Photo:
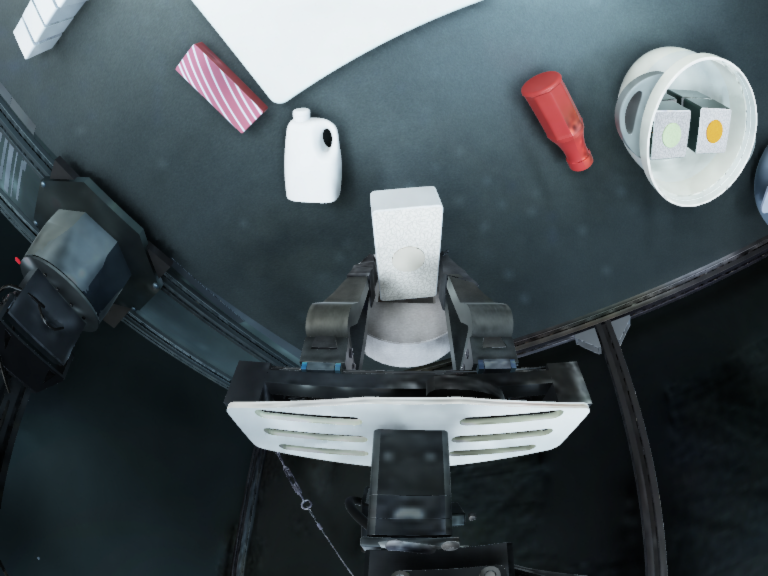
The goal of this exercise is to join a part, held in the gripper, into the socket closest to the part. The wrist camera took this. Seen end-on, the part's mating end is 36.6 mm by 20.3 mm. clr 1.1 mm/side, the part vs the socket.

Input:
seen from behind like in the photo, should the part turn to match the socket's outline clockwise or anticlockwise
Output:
clockwise

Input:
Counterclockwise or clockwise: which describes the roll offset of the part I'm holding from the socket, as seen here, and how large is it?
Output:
Counterclockwise, 8°.

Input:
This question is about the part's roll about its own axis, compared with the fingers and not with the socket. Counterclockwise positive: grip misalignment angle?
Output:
+7°

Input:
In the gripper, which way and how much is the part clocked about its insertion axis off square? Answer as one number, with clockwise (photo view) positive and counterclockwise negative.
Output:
-7°
